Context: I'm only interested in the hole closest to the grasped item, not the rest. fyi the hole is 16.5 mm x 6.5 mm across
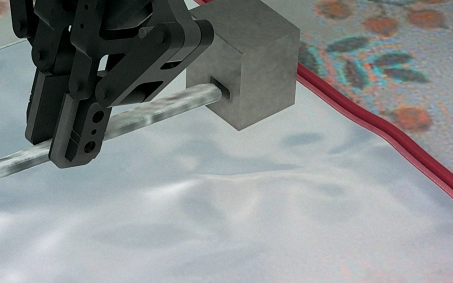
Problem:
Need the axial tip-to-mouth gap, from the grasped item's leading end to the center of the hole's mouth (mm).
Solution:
1.6 mm
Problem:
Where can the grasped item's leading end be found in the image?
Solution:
(216, 88)
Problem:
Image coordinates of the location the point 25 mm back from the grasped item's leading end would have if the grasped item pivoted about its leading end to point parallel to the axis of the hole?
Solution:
(176, 106)
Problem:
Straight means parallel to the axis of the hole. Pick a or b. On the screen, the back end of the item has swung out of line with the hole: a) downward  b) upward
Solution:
b
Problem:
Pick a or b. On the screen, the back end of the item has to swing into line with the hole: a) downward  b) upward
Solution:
a
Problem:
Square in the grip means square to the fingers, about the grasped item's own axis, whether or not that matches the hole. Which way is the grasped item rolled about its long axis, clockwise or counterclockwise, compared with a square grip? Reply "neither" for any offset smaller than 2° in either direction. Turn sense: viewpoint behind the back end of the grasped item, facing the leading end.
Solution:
Counterclockwise
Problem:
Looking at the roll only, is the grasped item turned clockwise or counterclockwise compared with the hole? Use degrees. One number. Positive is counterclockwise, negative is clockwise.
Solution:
15
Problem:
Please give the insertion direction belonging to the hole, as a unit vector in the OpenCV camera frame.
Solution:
[0.79, -0.36, 0.49]
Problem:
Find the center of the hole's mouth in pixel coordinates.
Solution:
(219, 88)
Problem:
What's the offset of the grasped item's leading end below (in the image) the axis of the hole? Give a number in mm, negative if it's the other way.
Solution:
-0.2
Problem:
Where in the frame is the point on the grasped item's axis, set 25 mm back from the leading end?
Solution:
(176, 103)
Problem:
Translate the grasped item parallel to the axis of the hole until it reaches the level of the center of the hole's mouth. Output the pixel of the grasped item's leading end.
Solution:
(219, 87)
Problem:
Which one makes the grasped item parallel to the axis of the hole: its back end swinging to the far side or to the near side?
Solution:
Far side
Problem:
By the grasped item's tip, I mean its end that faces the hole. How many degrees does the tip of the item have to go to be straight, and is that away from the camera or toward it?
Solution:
3°, toward the camera
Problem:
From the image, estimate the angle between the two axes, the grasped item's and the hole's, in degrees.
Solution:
4°
